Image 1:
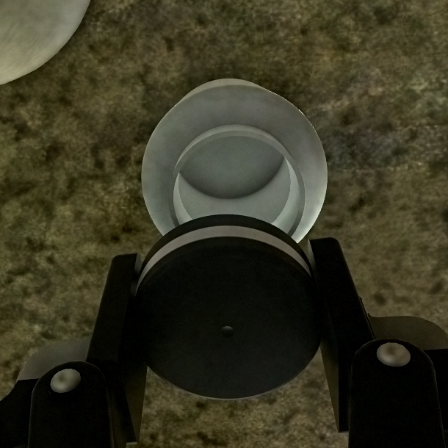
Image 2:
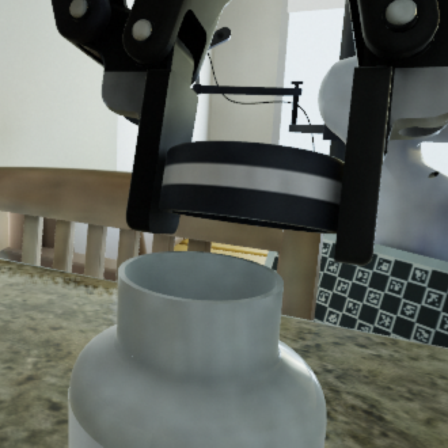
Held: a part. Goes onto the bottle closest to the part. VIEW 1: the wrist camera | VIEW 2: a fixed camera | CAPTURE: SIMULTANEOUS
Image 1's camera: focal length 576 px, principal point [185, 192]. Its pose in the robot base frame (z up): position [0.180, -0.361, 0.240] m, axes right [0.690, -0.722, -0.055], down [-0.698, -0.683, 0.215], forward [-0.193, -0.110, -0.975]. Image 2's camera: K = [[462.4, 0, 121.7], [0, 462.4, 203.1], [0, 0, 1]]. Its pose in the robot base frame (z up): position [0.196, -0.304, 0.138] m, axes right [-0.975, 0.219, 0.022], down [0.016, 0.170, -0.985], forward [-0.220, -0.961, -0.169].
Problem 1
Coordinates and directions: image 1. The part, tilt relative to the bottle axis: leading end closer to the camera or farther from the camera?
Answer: Closer
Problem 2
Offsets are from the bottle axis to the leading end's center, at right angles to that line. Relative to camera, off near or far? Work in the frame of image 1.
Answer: Far
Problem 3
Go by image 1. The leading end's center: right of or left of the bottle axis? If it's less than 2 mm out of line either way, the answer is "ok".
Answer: Left
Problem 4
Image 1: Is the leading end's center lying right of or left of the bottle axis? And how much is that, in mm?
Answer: 4.0 mm left
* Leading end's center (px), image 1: [225, 290]
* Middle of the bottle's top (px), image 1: [236, 198]
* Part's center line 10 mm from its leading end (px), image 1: [226, 318]
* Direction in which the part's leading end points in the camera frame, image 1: [0.04, -0.44, 0.90]
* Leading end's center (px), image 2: [245, 221]
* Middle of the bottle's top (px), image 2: [198, 272]
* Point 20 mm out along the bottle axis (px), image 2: [204, 170]
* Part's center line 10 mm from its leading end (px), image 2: [251, 178]
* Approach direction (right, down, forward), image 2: [-0.02, 0.99, 0.17]
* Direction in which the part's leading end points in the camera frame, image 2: [-0.14, 0.99, -0.04]
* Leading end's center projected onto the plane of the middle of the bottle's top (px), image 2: [243, 253]
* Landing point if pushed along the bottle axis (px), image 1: [225, 278]
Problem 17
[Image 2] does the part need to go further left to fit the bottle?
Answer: yes
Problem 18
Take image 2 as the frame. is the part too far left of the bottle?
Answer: no
